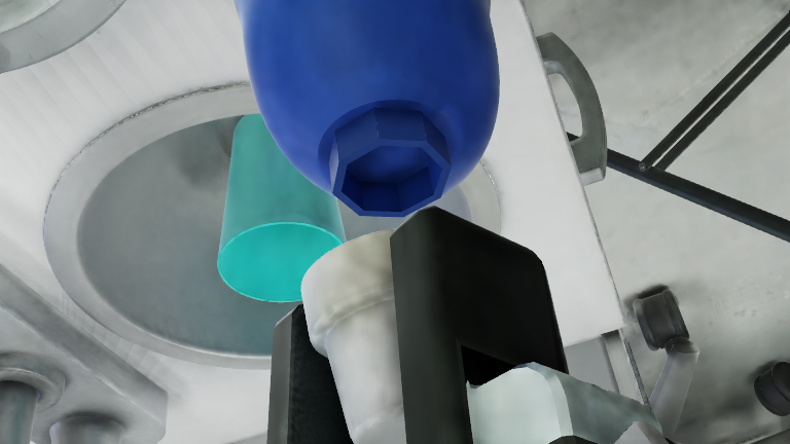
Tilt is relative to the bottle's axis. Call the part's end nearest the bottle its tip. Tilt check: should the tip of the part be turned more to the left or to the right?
right

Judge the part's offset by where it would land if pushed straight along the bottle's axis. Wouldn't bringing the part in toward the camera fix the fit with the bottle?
No

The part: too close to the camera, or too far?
Too close

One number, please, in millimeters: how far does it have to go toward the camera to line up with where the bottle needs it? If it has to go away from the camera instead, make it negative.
-4.3 mm

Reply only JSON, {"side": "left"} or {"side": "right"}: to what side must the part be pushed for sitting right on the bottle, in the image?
{"side": "right"}

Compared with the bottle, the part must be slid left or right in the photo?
Right

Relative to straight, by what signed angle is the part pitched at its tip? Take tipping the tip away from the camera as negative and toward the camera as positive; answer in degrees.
+10°

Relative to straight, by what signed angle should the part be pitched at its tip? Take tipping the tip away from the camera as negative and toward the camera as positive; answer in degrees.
-10°

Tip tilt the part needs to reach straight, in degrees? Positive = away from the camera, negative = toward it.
+10°
